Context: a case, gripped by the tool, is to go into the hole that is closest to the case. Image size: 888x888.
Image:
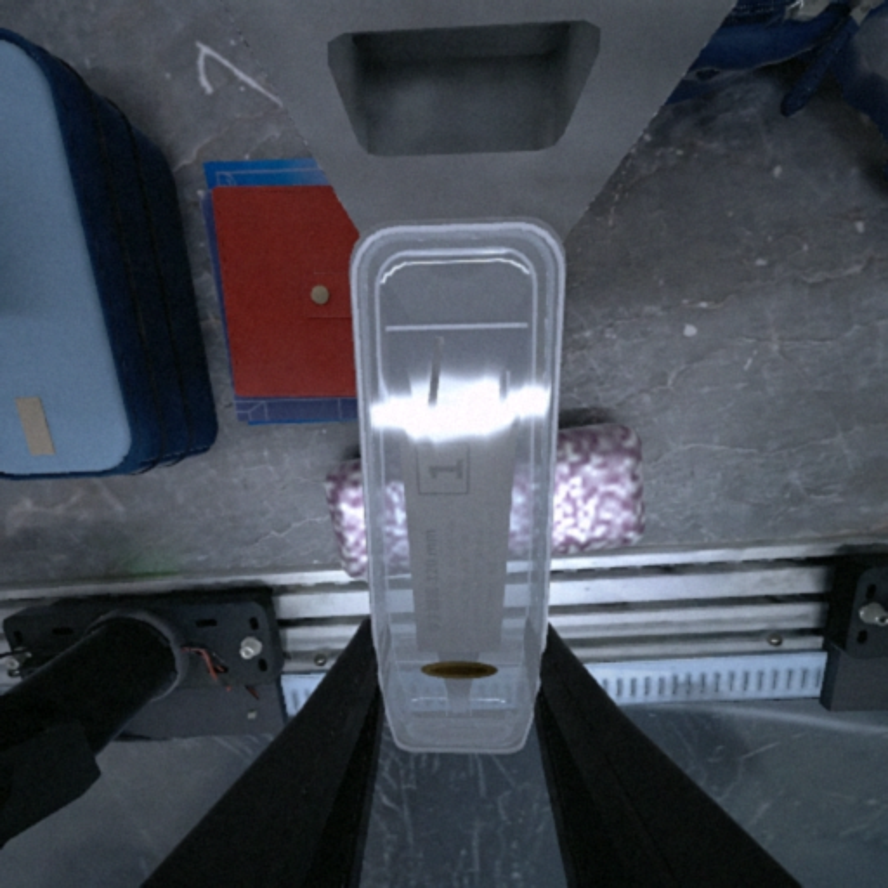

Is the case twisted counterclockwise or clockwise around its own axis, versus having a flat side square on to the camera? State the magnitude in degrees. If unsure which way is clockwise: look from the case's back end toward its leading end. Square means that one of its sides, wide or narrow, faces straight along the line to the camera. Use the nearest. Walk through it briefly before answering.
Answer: Across its leading end, its midline runs from (370, 232) to (542, 226)
Square to the camera, that would run from (370, 232) to (543, 226)
So it's rolled about 1° clockwise
Final answer: Clockwise, 1°
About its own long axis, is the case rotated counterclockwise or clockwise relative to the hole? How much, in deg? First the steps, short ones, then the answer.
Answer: Across its leading end, its midline runs from (370, 232) to (542, 226)
Matched to the hole, that would run from (370, 232) to (542, 226)
So it's rolled about 0°
Final answer: 0°
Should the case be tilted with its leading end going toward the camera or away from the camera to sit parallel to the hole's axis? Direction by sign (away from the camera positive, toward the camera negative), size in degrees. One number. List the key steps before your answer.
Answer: If it were straight, the case would be seen about 64° from end-on
It's seen about 77° from end-on
Its back end leans 77 - 64 = 13° away from the camera, so its leading end points toward the camera
Final answer: 13
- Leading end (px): (455, 229)
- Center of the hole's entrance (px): (460, 103)
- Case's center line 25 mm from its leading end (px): (456, 392)
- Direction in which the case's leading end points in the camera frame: [-0.02, -0.92, -0.39]
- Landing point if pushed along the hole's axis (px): (455, 102)
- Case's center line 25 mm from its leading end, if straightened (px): (456, 396)
